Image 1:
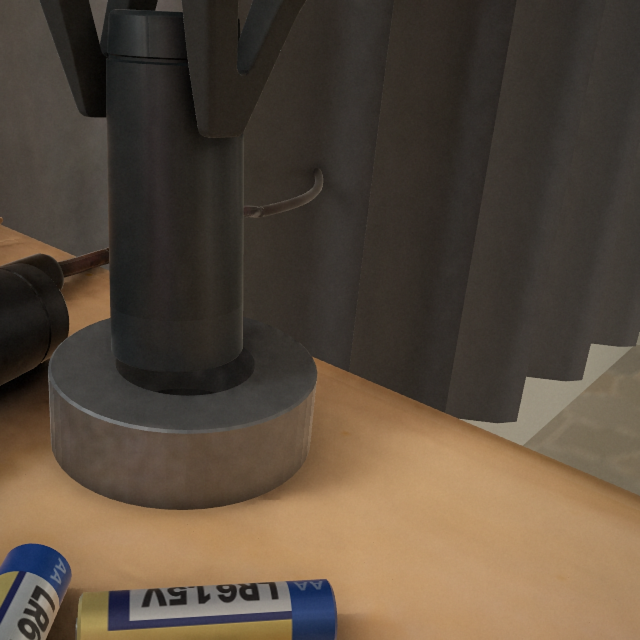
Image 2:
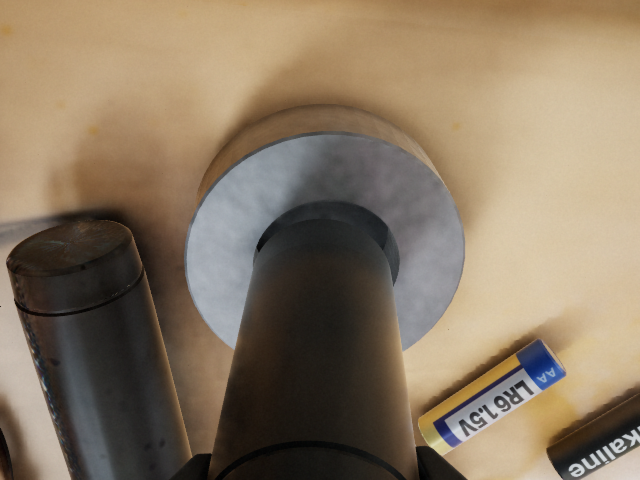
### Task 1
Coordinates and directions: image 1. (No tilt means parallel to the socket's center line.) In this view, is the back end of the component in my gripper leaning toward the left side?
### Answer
Yes
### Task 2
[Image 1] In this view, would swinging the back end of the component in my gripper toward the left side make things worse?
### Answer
Yes
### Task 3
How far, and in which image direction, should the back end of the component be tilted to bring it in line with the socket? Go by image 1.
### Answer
2.0° to the right
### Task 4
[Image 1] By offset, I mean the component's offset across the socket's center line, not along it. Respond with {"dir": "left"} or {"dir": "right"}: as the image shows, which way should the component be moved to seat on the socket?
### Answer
{"dir": "right"}
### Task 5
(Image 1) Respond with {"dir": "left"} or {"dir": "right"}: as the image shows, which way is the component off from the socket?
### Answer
{"dir": "left"}
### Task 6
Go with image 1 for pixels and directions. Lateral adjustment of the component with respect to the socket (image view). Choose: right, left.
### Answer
Right
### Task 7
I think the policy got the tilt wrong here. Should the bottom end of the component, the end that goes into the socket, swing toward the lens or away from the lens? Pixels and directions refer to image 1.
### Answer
away
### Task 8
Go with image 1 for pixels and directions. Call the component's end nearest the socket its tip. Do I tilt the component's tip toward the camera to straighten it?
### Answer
No.
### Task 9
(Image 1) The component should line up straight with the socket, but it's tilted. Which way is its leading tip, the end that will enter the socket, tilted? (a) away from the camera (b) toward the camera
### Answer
b
